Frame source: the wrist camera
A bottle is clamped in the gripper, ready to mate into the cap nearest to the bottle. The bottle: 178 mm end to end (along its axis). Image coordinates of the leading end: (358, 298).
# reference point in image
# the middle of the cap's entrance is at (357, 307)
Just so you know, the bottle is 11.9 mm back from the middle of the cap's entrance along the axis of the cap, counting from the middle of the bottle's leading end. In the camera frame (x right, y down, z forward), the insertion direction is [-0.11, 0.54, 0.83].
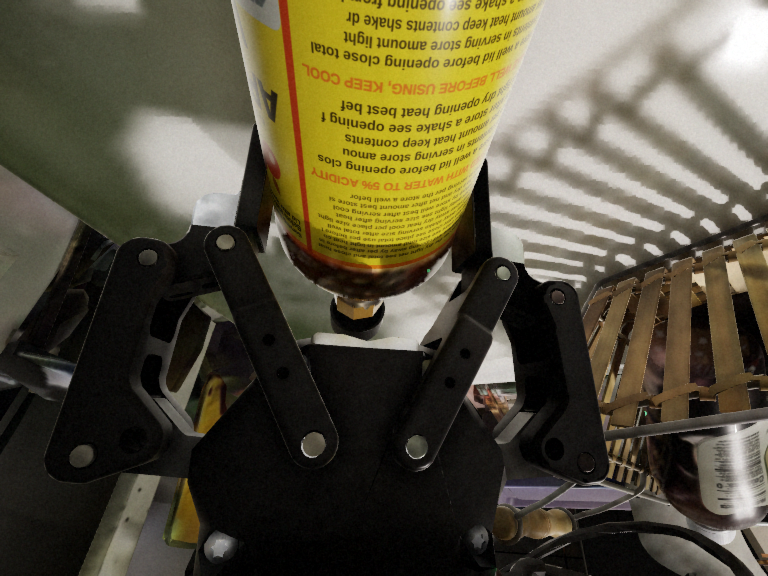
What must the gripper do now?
Move the bottle 1.6 mm away from the camera. Then guide it straight in.
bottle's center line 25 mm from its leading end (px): (360, 271)
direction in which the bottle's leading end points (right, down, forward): [-0.10, 0.54, 0.84]
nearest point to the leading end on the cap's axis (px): (358, 296)
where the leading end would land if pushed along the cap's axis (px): (357, 309)
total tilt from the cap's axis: 1°
